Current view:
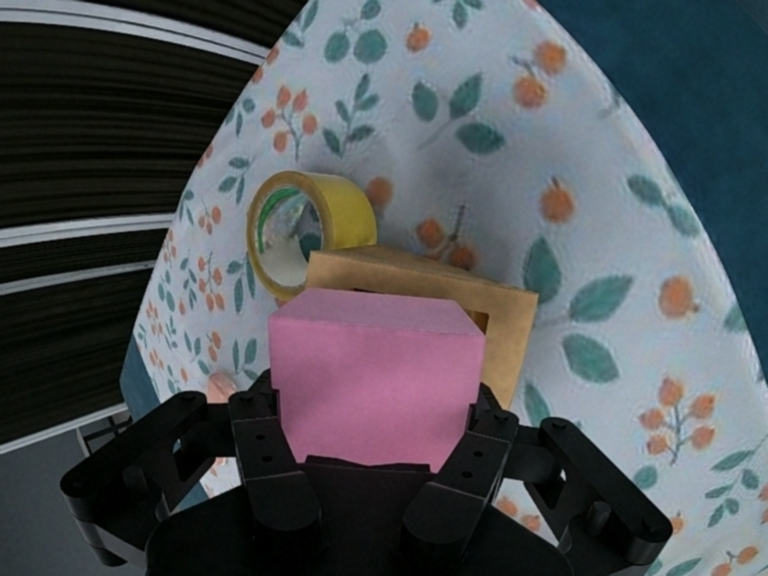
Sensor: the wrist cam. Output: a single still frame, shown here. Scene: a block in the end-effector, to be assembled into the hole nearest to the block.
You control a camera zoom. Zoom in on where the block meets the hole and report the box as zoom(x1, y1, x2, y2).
zoom(160, 160, 570, 570)
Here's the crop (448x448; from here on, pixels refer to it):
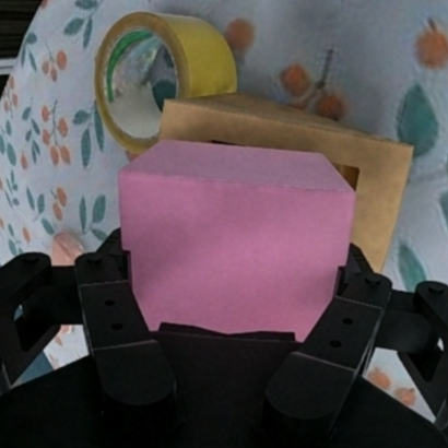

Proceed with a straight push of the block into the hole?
No. Tilt the block's rear end 4.3 degrees towards the camera, pivoting on its leading end. Turn it 5.8 degrees clockwise, as seen from its rear end. Move the block 15 mm right and 7 mm away from the camera. Then guide it straight in.

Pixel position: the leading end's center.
[238, 220]

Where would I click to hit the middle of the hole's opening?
[272, 228]

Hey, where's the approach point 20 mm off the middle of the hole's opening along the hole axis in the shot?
[275, 243]

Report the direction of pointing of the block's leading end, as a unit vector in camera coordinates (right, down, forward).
[0.02, -0.18, 0.98]

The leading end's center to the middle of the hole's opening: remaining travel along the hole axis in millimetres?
6 mm

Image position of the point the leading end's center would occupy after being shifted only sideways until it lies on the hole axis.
[273, 232]

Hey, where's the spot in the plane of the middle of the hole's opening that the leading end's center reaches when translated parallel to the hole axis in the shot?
[238, 216]

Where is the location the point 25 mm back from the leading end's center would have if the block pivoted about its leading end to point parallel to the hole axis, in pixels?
[237, 239]
